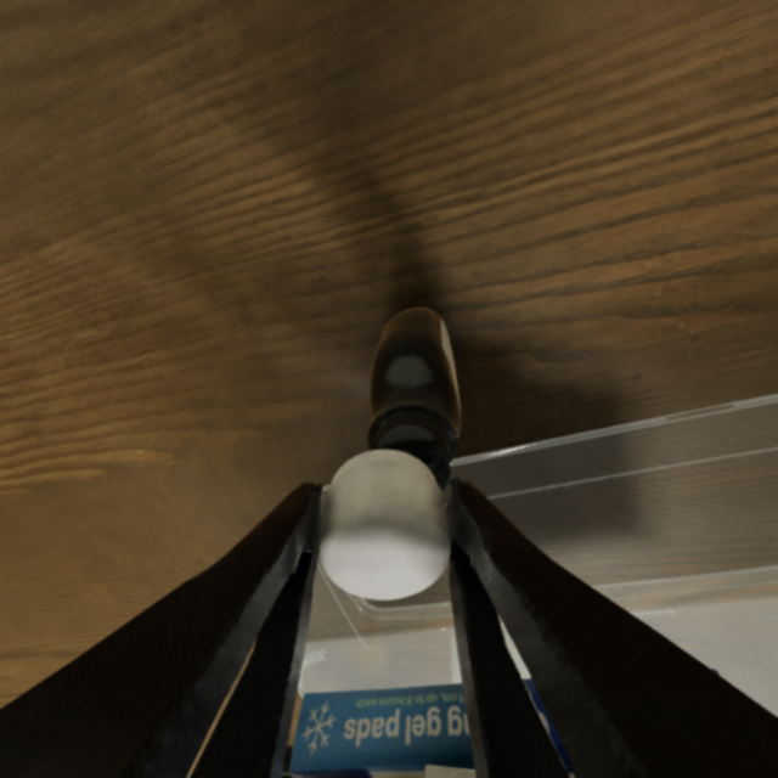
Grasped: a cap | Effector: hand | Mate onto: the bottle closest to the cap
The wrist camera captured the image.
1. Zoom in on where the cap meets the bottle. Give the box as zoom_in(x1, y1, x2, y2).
zoom_in(280, 370, 480, 570)
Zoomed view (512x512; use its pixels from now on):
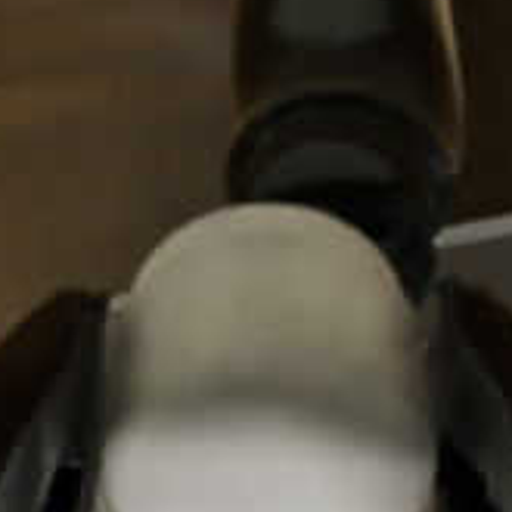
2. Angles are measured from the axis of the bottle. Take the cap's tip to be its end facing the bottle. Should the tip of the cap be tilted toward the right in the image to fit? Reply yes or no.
yes
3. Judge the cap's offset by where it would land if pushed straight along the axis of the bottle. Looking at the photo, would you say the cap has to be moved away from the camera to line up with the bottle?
No
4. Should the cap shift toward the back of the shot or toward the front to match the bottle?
Toward the front
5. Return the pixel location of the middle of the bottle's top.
[329, 260]
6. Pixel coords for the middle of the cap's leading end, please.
[266, 316]
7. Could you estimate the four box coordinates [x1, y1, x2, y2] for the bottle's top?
[224, 171, 436, 342]
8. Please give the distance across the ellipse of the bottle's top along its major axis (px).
212 px
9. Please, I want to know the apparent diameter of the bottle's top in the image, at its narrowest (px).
168 px
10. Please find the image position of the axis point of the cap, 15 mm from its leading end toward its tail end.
[269, 427]
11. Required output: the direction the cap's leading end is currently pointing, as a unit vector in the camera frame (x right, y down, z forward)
[-0.03, -0.42, 0.91]
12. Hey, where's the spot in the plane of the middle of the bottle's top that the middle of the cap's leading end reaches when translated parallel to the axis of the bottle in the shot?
[277, 257]
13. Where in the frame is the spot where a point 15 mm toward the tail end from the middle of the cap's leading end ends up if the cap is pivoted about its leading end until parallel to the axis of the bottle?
[245, 426]
